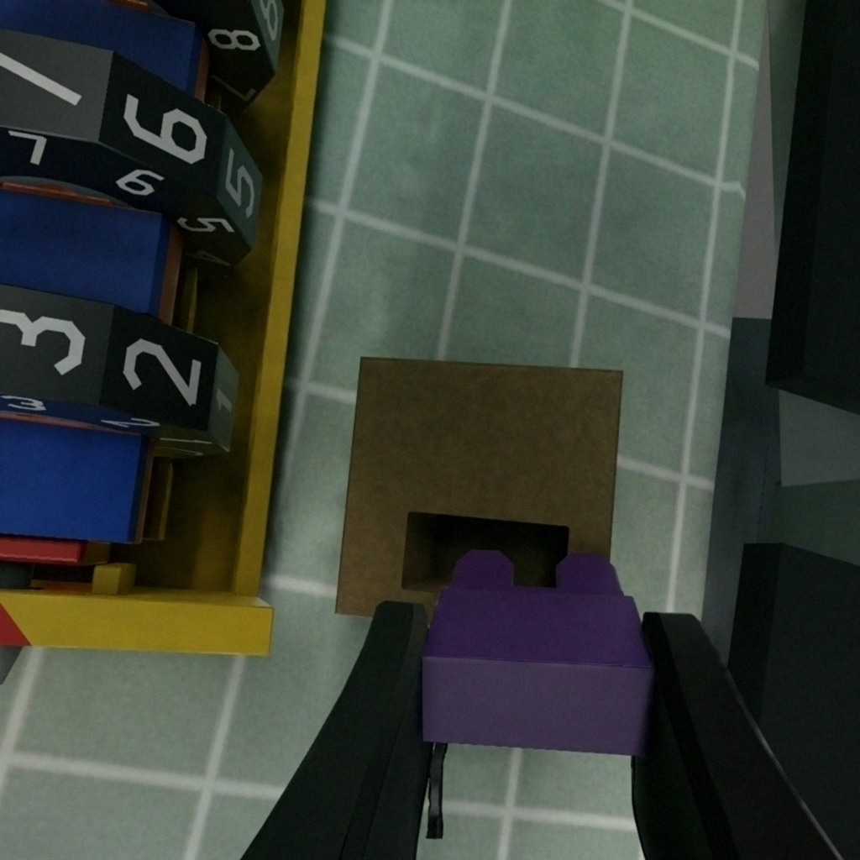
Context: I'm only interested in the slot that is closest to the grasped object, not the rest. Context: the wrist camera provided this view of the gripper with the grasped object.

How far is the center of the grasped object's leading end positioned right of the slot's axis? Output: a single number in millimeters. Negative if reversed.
9

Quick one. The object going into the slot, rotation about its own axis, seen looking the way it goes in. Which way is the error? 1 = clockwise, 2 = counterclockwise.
2

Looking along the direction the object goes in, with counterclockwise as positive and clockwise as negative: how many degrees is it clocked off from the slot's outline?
3°

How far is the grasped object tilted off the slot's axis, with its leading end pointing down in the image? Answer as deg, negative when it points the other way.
-16

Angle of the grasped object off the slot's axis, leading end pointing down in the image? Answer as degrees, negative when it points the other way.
-16
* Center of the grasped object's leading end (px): [534, 561]
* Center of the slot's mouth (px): [483, 558]
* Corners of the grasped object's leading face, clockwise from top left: [465, 547], [606, 552], [605, 575], [465, 569]
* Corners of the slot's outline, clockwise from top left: [408, 510], [569, 526], [563, 608], [400, 589]
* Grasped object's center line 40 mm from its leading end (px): [535, 675]
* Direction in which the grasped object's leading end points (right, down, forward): [0.13, -0.18, 0.98]
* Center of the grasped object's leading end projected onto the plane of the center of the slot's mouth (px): [536, 560]
